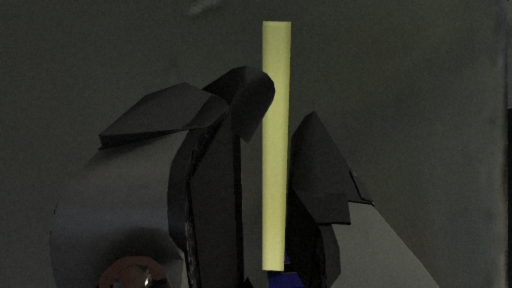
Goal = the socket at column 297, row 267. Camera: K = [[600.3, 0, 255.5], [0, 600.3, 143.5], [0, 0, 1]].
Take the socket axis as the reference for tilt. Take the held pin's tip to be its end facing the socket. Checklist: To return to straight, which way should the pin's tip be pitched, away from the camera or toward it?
The tip should be pitched 13° toward the camera.

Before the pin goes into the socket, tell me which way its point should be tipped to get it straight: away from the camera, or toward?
Toward

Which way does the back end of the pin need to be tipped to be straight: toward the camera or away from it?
The back end needs to be tipped away from the camera.

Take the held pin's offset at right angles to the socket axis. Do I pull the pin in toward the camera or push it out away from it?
Push it out away from the camera, 1 mm.

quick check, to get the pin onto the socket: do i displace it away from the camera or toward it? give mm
away from the camera, 1 mm

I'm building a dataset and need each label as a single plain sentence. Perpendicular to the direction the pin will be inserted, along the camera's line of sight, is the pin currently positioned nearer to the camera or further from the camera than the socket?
It is positioned nearer to the camera.

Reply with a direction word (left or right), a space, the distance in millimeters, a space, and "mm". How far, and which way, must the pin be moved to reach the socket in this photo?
right 6 mm

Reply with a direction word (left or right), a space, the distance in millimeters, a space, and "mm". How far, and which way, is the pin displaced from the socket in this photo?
left 6 mm

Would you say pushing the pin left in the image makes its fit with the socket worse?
Yes

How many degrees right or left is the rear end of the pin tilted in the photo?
3° right.

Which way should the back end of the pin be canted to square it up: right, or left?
It should be canted left.
